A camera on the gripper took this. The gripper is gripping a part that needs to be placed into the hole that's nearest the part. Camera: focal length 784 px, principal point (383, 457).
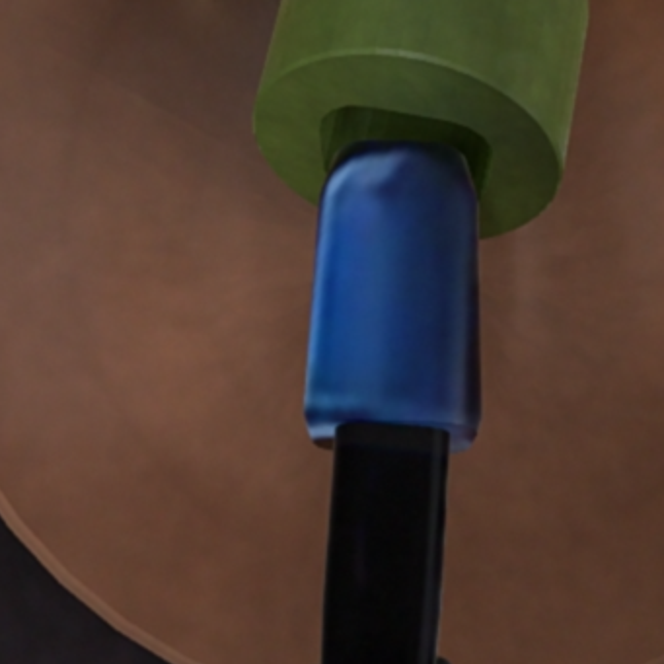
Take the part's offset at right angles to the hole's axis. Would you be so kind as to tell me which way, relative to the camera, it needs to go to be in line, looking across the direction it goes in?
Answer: Away from the camera
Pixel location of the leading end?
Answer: (399, 167)
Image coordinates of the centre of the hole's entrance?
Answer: (404, 165)
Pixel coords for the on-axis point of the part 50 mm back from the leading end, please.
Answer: (390, 484)
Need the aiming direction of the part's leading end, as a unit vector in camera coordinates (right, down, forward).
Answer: [0.03, -0.98, 0.19]
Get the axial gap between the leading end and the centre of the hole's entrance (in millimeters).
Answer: 4.7 mm
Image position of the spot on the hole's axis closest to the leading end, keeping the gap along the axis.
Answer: (399, 190)
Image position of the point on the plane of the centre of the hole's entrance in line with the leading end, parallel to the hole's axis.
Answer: (404, 140)
